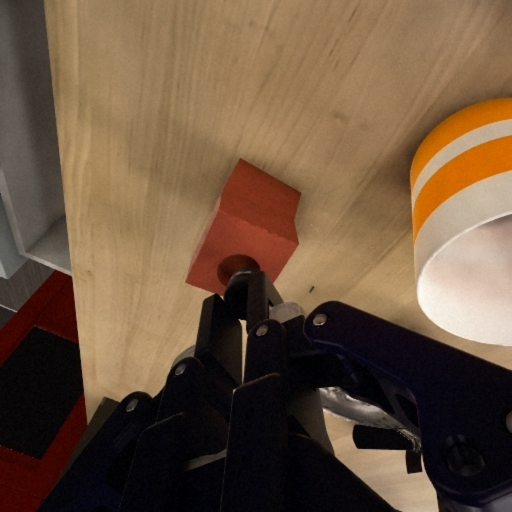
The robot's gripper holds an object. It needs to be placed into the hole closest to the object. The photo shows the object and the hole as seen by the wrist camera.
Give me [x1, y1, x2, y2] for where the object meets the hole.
[200, 230, 300, 330]
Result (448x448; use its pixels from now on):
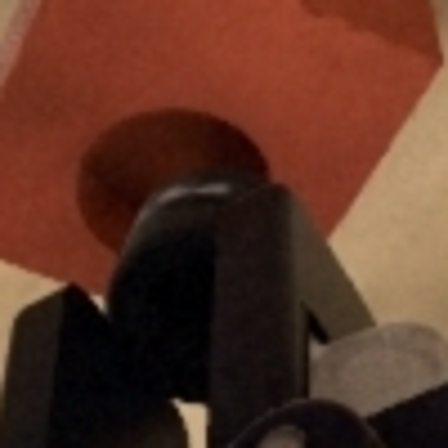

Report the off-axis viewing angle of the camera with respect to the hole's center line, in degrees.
36

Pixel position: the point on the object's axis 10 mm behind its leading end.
(210, 293)

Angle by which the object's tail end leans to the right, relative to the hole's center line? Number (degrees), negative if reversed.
-6

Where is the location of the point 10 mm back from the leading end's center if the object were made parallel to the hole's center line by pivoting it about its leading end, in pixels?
(220, 314)

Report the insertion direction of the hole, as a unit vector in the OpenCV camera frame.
[0.00, -0.55, 0.83]

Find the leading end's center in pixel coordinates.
(221, 253)

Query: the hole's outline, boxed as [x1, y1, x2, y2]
[75, 109, 273, 270]

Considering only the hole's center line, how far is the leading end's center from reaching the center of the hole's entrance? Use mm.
13.8 mm

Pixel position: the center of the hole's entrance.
(174, 192)

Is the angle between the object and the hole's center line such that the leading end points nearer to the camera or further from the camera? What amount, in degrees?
14° further

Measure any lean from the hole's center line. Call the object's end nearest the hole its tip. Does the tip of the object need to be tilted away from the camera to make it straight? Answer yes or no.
no

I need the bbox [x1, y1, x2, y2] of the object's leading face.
[130, 166, 312, 336]

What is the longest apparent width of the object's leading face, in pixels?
183

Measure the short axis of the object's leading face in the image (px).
168

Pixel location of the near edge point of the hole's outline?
(177, 108)

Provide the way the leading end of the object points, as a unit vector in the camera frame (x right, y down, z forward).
[0.09, -0.32, 0.94]

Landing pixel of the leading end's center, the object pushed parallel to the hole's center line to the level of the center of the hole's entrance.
(223, 180)
